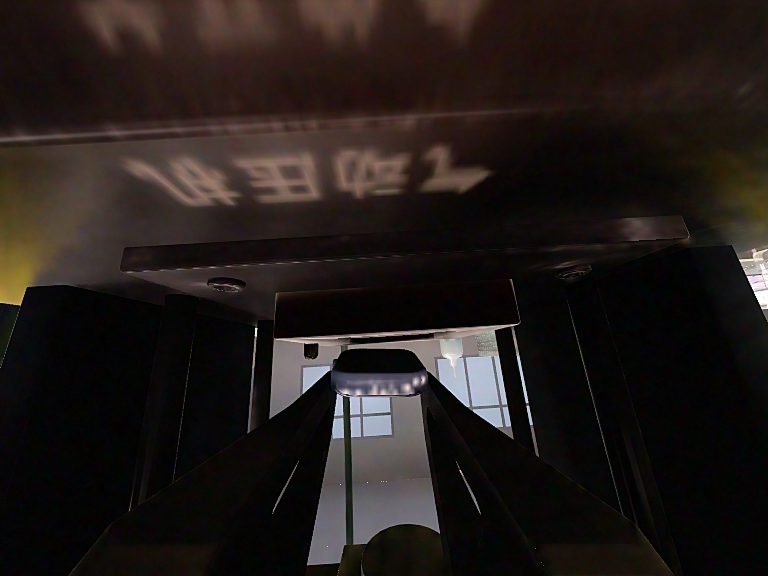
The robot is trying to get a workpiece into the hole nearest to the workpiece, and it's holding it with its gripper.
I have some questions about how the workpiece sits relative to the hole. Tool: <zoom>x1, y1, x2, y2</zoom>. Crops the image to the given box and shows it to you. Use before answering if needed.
<zoom>270, 180, 540, 450</zoom>
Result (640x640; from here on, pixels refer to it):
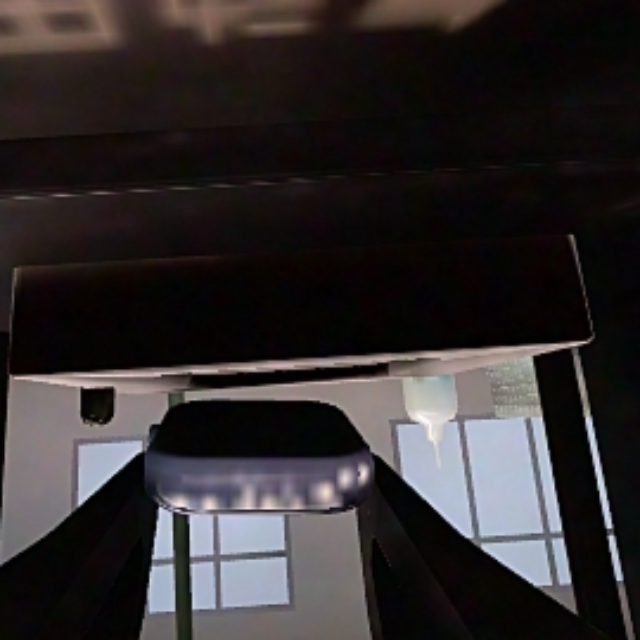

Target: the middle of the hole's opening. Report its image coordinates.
(294, 376)

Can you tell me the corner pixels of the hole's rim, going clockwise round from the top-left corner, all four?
(143, 375), (454, 356), (390, 377), (190, 389)

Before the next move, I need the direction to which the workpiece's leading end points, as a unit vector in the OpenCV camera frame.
[0.02, -1.00, 0.03]

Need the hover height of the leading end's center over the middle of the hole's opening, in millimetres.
8.2 mm

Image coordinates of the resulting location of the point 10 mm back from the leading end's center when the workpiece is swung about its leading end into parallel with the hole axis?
(260, 477)

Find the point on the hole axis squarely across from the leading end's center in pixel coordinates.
(297, 419)

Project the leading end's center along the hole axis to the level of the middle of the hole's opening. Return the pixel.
(255, 378)

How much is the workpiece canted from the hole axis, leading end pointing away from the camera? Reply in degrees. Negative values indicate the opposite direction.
-13

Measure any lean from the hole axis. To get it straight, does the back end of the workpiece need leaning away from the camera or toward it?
Toward the camera

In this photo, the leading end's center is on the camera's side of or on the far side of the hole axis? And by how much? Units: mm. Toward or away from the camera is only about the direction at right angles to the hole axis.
Hard to tell from this view: probably between 24.0 mm to the camera's side and 4.0 mm to the far side. A closer look or another angle would help.

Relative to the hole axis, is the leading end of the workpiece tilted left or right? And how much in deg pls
Right, 4°

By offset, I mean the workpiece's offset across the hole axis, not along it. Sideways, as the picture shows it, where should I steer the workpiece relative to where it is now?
Further right

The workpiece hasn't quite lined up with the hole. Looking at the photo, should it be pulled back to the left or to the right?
It should be pulled back to the right.
